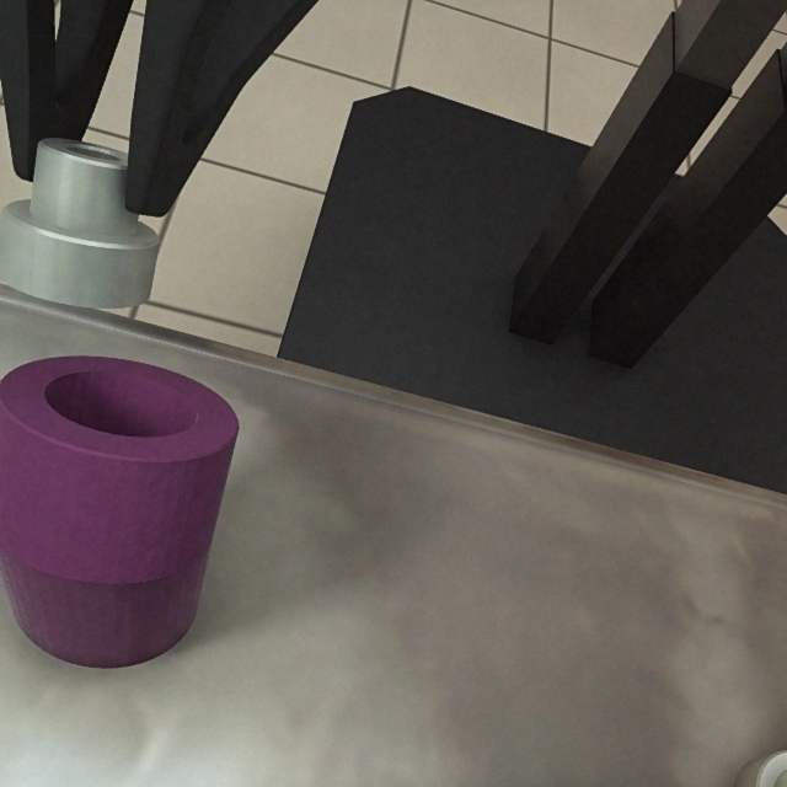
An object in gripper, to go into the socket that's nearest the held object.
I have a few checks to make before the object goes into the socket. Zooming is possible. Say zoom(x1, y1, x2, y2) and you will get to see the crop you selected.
zoom(0, 110, 490, 600)
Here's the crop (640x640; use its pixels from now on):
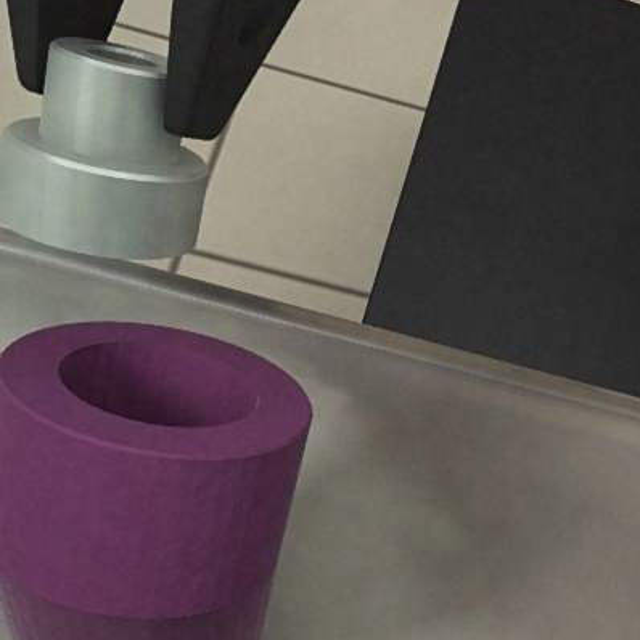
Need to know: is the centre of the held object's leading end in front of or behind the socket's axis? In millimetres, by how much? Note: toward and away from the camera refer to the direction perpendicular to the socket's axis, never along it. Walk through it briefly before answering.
Leading end at [98, 224], socket at [161, 381]
Gap along the axis ≈ 24.8 mm
Pushed straight in, it lands at [74, 370]
Its miss has a component of 2.1 px toward the viewer
Scale that way ≈ 2.55 px/mm
Offset = 2.1 / 2.55 = 0.8 mm
Answer: 0.8 mm in front
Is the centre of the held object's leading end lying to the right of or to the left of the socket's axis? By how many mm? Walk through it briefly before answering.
Leading end at [98, 224], socket at [161, 381]
Gap along the axis ≈ 24.8 mm
Pushed straight in, it lands at [74, 370]
Its miss has a component of 87.7 px to the left
Scale that way ≈ 6.51 px/mm
Offset = 87.7 / 6.51 = 13.5 mm
Answer: 13.5 mm left
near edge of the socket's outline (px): [157, 425]
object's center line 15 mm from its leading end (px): [112, 129]
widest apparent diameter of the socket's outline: 204 px
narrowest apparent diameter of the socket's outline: 80 px
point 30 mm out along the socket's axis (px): [194, 209]
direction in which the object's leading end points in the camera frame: [-0.26, 0.90, 0.34]
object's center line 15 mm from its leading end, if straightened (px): [113, 129]
